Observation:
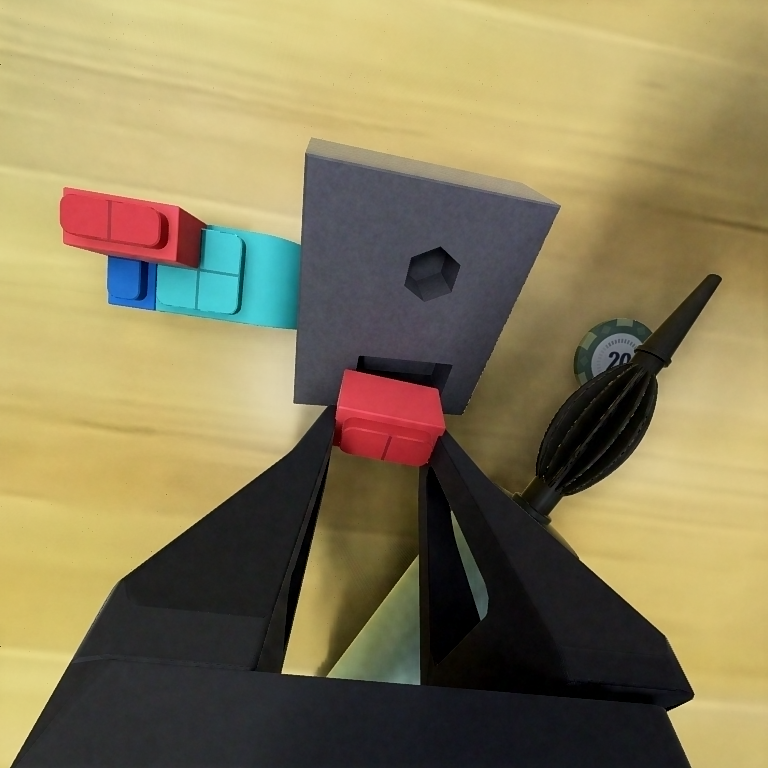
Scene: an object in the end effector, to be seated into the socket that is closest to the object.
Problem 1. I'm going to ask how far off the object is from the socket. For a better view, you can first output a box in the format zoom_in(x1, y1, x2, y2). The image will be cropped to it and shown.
zoom_in(280, 320, 530, 570)
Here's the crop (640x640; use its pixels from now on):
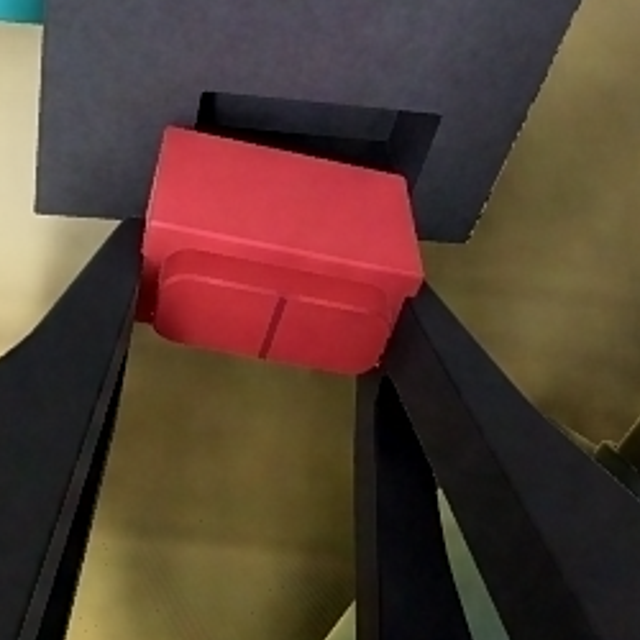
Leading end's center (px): (273, 198)
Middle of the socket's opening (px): (311, 151)
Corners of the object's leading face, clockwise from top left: (166, 124), (406, 176), (369, 264), (145, 219)
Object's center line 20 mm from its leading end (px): (272, 304)
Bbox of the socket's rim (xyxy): [184, 90, 443, 204]
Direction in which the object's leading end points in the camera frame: [0.01, -0.58, 0.82]
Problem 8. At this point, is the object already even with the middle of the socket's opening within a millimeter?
No
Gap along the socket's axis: 6 mm
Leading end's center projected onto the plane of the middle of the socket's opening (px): (268, 169)
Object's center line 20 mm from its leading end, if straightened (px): (291, 315)
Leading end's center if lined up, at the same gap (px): (317, 179)
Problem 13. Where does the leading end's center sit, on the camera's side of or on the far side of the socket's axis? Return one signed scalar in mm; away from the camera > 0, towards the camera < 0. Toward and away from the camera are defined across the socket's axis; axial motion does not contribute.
2
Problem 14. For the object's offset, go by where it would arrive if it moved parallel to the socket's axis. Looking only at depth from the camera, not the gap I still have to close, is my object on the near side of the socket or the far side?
It's on the far side.
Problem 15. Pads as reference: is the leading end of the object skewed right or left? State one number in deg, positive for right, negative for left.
0.0
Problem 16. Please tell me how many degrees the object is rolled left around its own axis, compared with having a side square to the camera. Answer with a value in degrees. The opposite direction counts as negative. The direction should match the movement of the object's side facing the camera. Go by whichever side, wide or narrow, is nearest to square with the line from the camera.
-14.0
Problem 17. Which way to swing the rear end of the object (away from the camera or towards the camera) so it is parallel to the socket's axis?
Away
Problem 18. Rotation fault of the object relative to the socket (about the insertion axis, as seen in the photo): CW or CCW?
CW
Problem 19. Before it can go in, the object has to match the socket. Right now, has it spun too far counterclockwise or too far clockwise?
clockwise
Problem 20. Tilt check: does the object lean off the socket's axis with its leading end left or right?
Right
